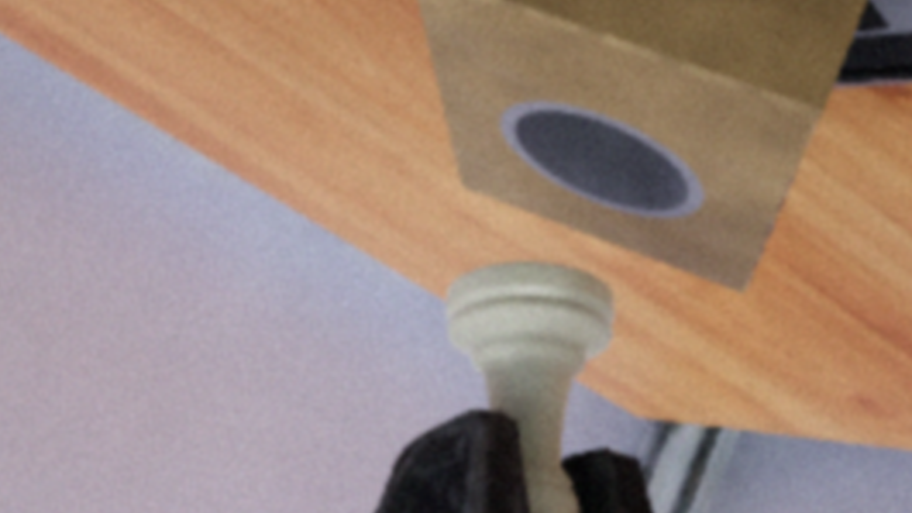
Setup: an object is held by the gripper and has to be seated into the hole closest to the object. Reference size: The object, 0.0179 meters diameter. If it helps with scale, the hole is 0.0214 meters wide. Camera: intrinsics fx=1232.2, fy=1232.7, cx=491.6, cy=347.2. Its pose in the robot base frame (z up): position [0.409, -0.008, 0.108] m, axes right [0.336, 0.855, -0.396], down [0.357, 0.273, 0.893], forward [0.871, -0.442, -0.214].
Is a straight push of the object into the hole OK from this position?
Not yet. Swing the object's tail end 20° to the left and 9° away from the viewer, pivoting on its leading end. Move the object 6 mm away from the viewer. Then slide it straight in.
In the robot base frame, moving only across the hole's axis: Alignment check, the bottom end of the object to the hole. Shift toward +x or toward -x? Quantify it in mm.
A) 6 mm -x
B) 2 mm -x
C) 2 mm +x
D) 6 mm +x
D
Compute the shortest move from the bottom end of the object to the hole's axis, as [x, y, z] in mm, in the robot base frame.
[5.6, -1.4, 0.0]
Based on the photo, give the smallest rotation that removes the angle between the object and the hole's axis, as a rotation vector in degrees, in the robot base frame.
[22, -2, 0]
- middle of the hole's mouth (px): (600, 162)
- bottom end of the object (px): (530, 294)
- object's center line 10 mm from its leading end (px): (528, 383)
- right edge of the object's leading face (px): (613, 301)
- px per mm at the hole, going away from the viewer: 3.3
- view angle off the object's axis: 68°
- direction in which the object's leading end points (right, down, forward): [0.04, -0.94, 0.34]
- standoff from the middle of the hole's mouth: 19 mm
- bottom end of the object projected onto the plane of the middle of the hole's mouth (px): (598, 140)
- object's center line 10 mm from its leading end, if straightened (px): (493, 378)
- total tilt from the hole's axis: 22°
